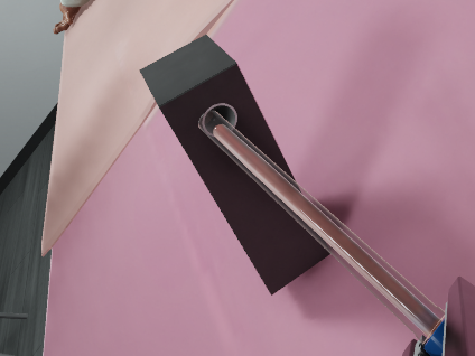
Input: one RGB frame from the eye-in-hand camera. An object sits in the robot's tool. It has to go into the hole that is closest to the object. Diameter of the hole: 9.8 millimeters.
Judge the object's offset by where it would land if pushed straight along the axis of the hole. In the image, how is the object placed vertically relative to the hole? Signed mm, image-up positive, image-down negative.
+4 mm
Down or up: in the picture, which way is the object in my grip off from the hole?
up
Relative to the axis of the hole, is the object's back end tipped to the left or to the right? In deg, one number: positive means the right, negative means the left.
23
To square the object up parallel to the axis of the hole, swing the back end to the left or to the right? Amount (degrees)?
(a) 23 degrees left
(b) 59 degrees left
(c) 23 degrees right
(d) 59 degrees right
a
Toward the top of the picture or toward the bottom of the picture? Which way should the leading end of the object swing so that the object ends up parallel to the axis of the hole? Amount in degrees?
22 degrees down
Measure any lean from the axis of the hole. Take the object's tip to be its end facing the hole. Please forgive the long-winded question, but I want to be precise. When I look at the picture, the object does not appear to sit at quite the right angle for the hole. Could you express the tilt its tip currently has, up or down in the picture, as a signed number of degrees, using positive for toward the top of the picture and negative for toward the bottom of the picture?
+22°
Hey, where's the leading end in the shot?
(206, 118)
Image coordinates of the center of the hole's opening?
(220, 120)
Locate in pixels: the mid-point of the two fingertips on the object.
(473, 354)
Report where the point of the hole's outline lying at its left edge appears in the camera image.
(204, 123)
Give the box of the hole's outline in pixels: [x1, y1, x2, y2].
[204, 105, 235, 135]
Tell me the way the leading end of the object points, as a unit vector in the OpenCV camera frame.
[-0.72, -0.53, 0.45]
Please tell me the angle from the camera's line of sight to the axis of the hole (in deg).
28
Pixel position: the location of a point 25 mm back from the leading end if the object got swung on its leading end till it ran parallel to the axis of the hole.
(231, 153)
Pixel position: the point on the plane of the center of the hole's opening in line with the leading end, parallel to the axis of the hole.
(201, 111)
